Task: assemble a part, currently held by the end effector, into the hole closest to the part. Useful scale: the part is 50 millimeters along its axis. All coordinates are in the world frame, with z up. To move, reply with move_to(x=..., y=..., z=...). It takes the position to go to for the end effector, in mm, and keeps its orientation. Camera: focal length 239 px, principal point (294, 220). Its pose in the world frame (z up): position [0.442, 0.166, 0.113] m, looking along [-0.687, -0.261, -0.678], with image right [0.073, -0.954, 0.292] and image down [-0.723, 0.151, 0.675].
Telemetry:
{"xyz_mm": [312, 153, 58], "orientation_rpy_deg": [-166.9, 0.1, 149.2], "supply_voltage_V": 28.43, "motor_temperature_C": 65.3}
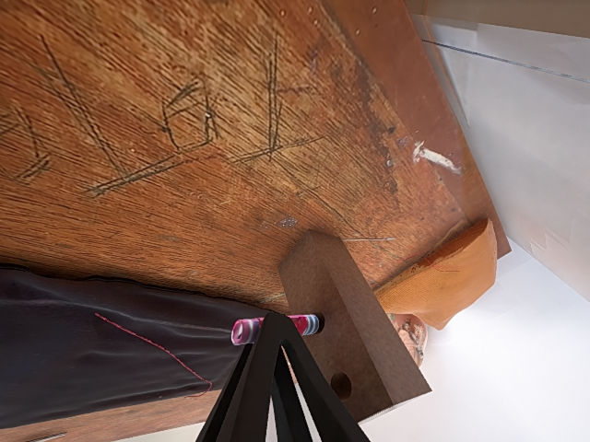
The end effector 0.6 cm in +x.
move_to(x=318, y=153, z=58)
